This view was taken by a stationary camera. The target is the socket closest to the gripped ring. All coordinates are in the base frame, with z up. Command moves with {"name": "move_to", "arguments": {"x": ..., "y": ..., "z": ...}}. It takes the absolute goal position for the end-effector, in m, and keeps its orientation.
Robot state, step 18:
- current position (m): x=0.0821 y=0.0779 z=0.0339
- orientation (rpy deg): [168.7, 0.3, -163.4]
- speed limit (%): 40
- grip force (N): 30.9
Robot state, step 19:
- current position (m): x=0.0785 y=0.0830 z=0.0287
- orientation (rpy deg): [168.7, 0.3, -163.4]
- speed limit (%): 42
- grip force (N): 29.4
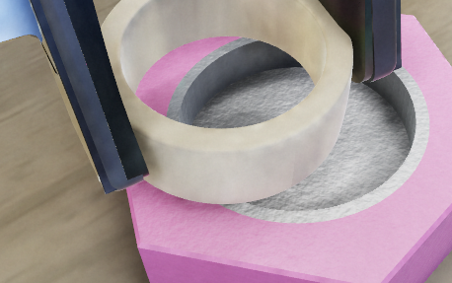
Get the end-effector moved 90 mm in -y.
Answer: {"name": "move_to", "arguments": {"x": 0.0785, "y": -0.0070, "z": 0.0287}}

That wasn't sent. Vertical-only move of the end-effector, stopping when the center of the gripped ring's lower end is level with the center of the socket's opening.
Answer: {"name": "move_to", "arguments": {"x": 0.0785, "y": 0.0830, "z": 0.0231}}

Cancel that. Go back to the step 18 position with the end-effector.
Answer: {"name": "move_to", "arguments": {"x": 0.0821, "y": 0.0779, "z": 0.0339}}
